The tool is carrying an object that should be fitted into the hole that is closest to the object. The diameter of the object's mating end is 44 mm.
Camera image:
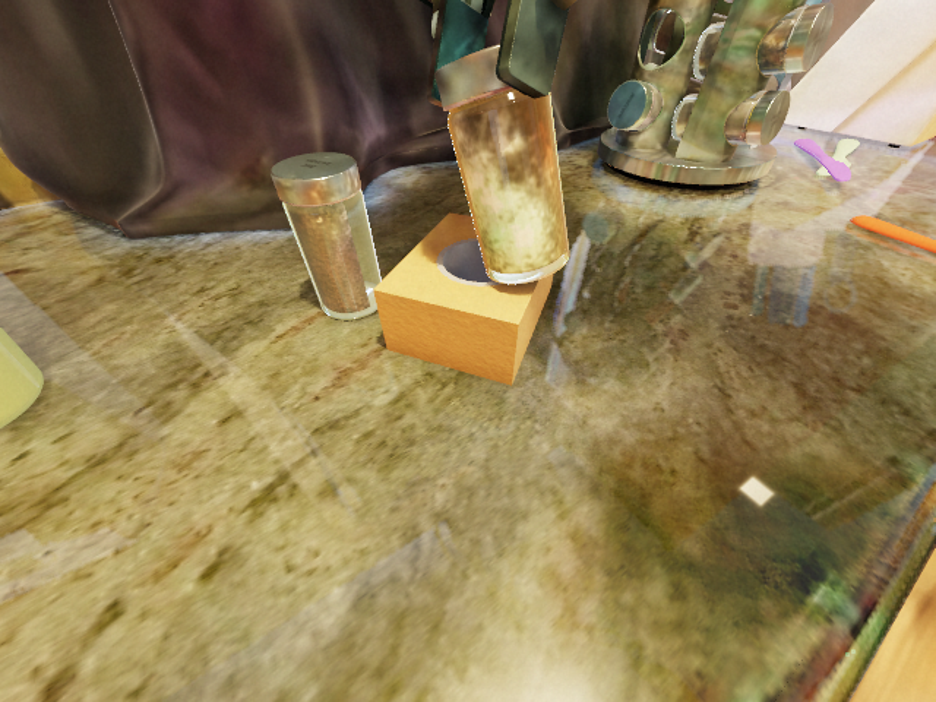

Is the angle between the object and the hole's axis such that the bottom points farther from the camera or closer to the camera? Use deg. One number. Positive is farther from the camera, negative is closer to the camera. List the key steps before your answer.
If it were straight, the object would be seen about 59° from end-on
It's seen about 67° from end-on
Its top leans 67 - 59 = 8° farther from the camera, so its bottom points closer to the camera
Final answer: -8
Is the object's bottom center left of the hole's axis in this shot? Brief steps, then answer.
Bottom at (527, 266), hole at (482, 259)
Gap along the axis ≈ 6.4 mm
Pushed straight in, it lands at (526, 276)
Its miss has a component of 45.3 px right
Scale that way ≈ 1.77 px/mm
Offset = 45.3 / 1.77 = 25.6 mm
Final answer: No
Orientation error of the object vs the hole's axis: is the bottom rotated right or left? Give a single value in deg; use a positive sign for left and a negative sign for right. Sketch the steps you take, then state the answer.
Bottom at (527, 266)
50 mm back along its center line: (508, 166)
If it were straight, that would be at (539, 166)
The difference has a component of 30.4 px left
At about 2.24 px/mm, that's 30.4 / 2.24 = 13.6 mm
Its top leans asin(13.6 / 50) = 16° that way, so its bottom points right
Final answer: -16
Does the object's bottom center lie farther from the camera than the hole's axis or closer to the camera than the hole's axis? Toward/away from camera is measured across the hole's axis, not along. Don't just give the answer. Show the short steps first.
Bottom at (527, 266), hole at (482, 259)
Gap along the axis ≈ 6.4 mm
Pushed straight in, it lands at (526, 276)
Its miss has a component of 15.0 px closer to the camera
Scale that way ≈ 0.95 px/mm
Offset = 15.0 / 0.95 = 15.8 mm
Final answer: Closer
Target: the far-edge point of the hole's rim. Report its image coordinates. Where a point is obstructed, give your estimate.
(485, 240)
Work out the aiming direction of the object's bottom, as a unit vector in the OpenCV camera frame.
[0.27, 0.80, 0.54]
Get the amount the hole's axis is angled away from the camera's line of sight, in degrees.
59°
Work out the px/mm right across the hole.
1.7
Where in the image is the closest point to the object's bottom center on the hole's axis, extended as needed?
(482, 249)
